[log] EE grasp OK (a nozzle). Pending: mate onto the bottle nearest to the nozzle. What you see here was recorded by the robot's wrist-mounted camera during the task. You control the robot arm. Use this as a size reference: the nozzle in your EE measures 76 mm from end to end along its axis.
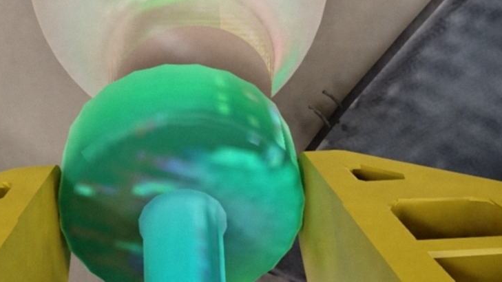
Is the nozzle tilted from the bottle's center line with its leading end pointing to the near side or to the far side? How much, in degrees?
1° to the far side

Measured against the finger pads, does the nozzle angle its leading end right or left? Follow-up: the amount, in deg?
1° left

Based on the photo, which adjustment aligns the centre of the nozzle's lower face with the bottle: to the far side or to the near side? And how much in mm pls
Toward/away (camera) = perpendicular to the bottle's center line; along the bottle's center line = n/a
2.6 mm to the near side

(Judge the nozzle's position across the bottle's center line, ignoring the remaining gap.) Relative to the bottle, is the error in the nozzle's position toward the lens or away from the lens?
Away from the lens
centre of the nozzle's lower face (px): (178, 160)
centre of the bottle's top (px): (193, 94)
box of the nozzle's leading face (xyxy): [63, 61, 292, 246]
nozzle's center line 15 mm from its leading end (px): (183, 234)
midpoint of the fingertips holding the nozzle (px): (181, 194)
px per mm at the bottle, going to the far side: 5.5

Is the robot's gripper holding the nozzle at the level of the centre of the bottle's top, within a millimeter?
no
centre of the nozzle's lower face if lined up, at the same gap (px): (198, 143)
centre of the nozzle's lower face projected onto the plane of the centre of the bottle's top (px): (174, 110)
